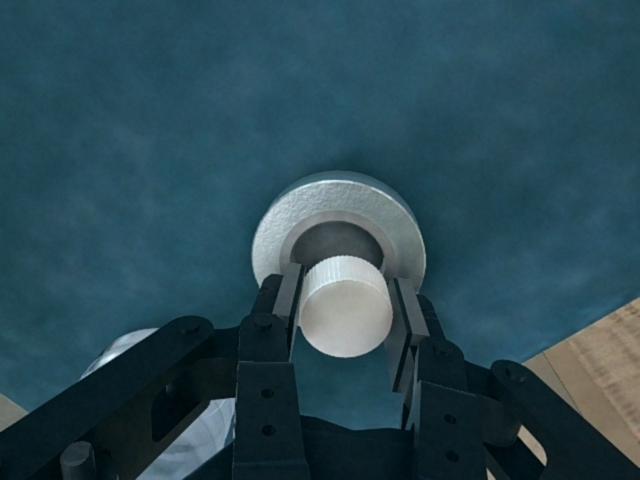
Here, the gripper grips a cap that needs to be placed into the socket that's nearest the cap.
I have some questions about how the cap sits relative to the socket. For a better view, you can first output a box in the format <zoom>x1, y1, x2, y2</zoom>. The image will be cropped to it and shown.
<zoom>230, 180, 440, 390</zoom>
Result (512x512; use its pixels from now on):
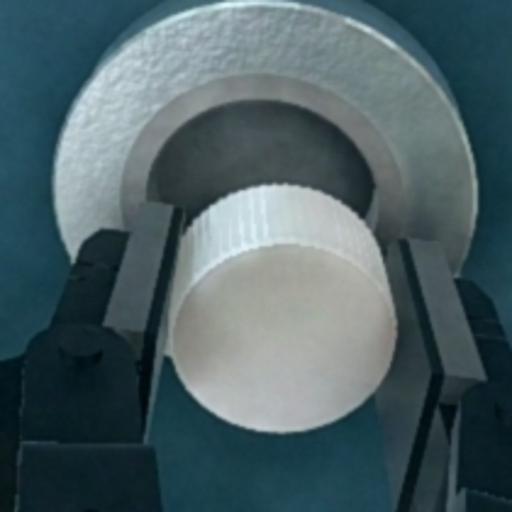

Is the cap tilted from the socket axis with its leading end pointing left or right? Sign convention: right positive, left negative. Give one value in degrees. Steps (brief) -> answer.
Leading end at [276, 279]
10 mm back along its center line: [280, 314]
If it were straight, that would be at [273, 315]
The difference has a component of 6.7 px right
At about 6.93 px/mm, that's 6.7 / 6.93 = 1.0 mm
Its rear end leans asin(1.0 / 10) = 6° that way, so its leading end points left
=> -6

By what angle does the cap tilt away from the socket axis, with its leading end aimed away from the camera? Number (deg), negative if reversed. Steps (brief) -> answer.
If it were straight, the cap would be seen about 31° from end-on
It's seen about 30° from end-on
Its rear end leans 31 - 30 = 1° towards the camera, so its leading end points away from the camera
=> 1

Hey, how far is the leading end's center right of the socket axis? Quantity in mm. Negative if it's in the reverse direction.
3.7

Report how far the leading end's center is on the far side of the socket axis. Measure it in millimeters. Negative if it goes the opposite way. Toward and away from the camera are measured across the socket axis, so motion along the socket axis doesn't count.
8.9

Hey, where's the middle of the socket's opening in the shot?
[260, 207]

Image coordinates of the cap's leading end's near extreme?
[287, 182]

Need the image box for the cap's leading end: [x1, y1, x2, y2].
[170, 183, 383, 369]

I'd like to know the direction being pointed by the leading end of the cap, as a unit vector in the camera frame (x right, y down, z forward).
[0.00, -0.38, 0.93]

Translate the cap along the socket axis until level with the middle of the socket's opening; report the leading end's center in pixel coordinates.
[278, 260]
